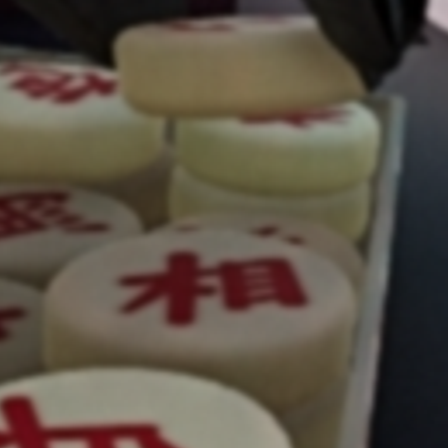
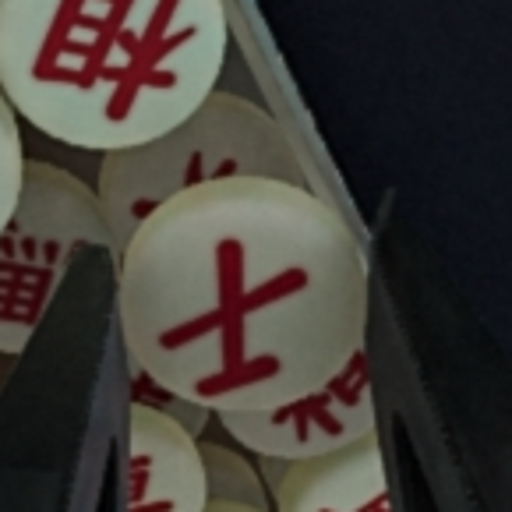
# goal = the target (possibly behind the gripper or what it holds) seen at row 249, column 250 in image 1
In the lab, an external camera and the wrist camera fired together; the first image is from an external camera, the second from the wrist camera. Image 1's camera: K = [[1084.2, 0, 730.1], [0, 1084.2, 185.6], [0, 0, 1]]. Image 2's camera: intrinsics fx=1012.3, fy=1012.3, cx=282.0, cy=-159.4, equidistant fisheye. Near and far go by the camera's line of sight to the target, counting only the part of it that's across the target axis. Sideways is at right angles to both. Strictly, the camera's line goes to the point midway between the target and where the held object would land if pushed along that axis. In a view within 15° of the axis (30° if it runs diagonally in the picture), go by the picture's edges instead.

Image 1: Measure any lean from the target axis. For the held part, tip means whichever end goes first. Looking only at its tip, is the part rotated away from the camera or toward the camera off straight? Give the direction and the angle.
Toward the camera, 9.5°

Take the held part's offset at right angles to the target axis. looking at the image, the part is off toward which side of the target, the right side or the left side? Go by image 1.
the left side

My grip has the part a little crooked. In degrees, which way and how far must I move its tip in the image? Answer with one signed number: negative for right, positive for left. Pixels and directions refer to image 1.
9.3°
